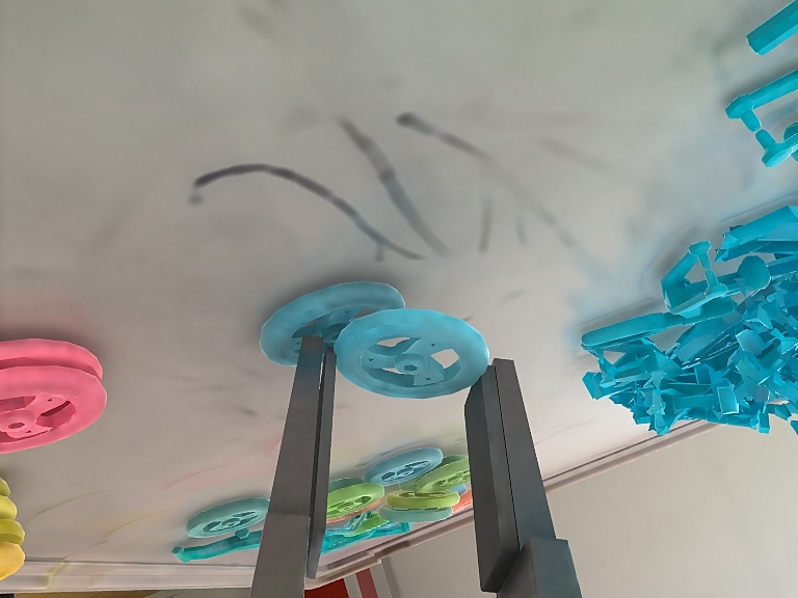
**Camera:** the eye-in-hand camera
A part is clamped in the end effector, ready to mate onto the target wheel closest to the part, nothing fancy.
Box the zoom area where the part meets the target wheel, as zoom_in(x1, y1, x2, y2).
zoom_in(150, 80, 580, 510)
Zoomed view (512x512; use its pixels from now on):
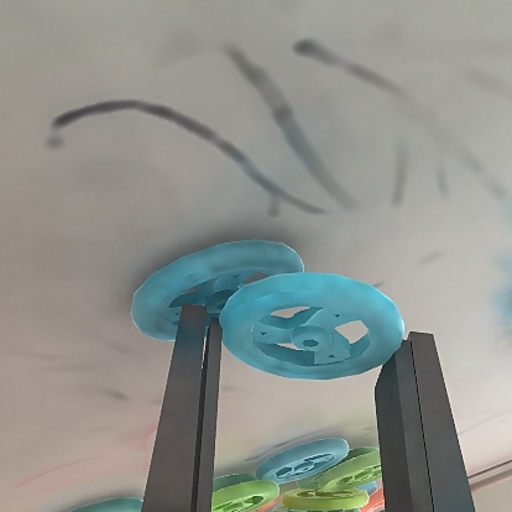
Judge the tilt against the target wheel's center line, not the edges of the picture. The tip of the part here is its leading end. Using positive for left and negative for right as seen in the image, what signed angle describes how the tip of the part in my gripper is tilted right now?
-19°
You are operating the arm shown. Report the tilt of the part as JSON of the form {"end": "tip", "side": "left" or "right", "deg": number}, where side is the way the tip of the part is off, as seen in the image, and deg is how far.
{"end": "tip", "side": "right", "deg": 19}
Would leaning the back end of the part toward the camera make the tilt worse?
Yes
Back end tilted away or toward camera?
toward
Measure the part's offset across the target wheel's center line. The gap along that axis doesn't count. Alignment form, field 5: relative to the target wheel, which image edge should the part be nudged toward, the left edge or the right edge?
Left edge
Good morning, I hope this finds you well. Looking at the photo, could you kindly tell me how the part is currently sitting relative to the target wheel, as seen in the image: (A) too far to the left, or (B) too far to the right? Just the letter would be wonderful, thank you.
B
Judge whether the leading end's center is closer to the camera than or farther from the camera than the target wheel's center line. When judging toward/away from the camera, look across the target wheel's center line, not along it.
closer
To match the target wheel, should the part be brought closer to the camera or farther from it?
Farther
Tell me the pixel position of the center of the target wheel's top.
(222, 306)
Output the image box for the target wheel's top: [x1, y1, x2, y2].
[137, 261, 305, 345]
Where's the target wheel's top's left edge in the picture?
(138, 334)
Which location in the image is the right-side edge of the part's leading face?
(402, 312)
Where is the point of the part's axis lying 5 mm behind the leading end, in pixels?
(310, 343)
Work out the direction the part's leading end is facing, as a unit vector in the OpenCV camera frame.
[0.04, -0.83, 0.56]
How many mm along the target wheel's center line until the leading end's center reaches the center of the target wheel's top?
7.5 mm
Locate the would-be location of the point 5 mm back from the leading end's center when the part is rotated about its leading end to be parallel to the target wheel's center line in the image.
(321, 343)
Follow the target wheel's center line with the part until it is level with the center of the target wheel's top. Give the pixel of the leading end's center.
(297, 277)
